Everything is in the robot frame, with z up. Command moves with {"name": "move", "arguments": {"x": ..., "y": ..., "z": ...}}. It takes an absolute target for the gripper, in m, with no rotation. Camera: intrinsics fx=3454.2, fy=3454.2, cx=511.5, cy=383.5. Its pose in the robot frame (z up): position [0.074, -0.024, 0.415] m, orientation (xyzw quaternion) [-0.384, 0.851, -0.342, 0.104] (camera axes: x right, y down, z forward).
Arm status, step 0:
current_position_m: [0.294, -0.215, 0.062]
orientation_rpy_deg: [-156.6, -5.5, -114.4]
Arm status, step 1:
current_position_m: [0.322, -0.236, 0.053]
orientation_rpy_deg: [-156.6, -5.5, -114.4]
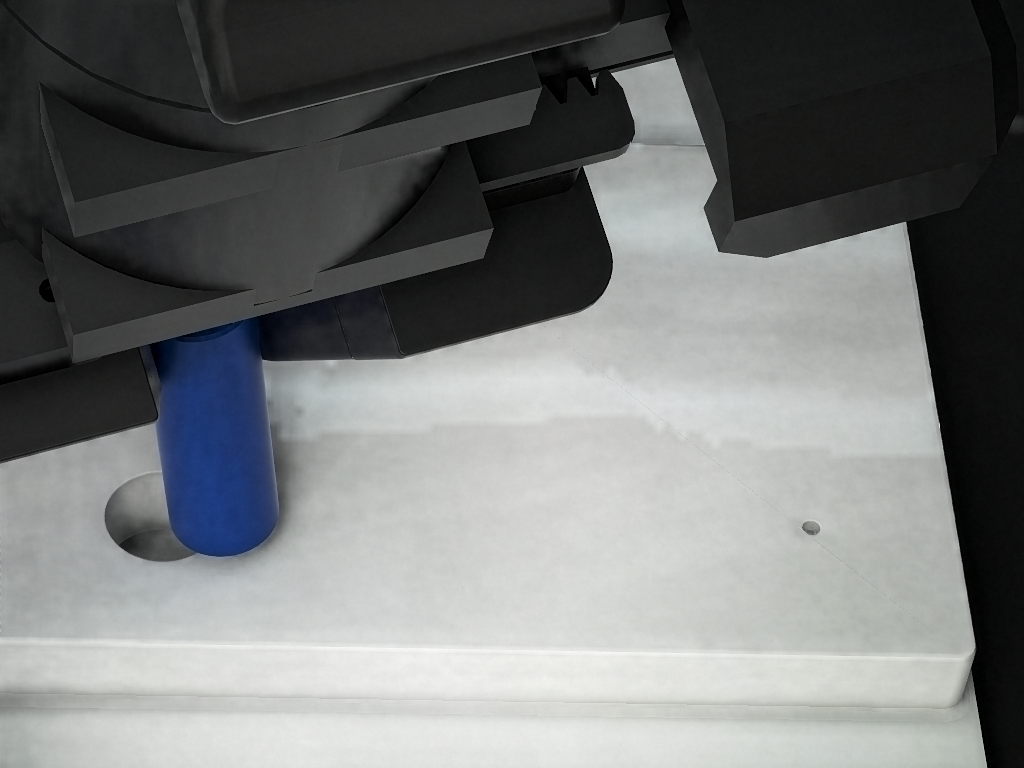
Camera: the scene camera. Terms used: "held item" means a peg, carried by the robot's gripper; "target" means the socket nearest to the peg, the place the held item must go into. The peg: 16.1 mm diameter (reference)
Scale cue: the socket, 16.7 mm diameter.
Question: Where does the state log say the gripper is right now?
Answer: [0.322, -0.236, 0.053]

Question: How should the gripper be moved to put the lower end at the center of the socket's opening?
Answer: {"name": "move", "arguments": {"x": 0.329, "y": -0.230, "z": 0.051}}

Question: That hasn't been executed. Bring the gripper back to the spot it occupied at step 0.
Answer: {"name": "move", "arguments": {"x": 0.294, "y": -0.215, "z": 0.062}}
